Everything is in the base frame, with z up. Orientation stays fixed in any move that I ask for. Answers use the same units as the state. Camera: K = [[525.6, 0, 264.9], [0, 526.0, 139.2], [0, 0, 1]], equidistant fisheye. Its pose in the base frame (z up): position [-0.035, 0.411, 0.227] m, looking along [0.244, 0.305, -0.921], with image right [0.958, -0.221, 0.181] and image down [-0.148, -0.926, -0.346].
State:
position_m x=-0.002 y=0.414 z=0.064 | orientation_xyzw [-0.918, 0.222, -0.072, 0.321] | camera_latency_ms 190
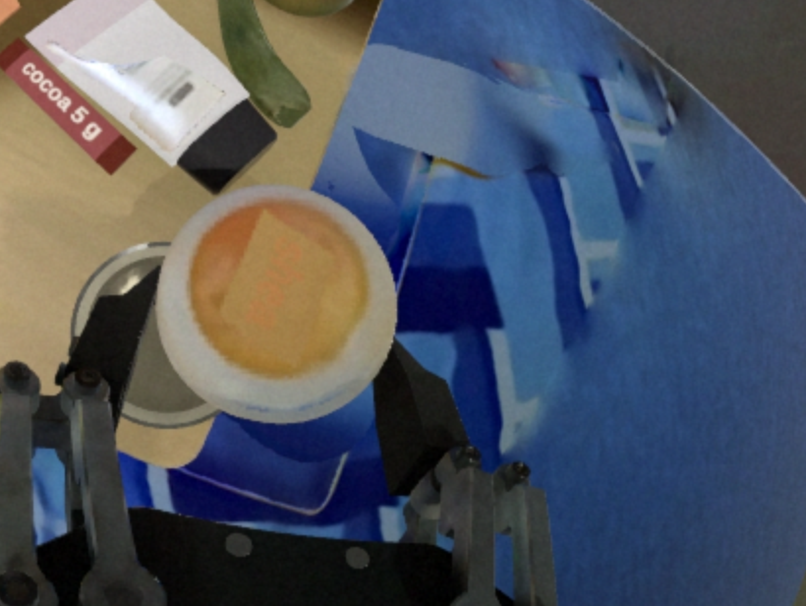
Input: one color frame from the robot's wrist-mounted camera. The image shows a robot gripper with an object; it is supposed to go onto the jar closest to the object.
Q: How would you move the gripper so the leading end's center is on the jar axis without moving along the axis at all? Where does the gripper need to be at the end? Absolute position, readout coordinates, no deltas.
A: x=-0.035 y=0.412 z=0.064
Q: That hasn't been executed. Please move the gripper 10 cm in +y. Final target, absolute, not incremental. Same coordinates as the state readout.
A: x=-0.002 y=0.514 z=0.064
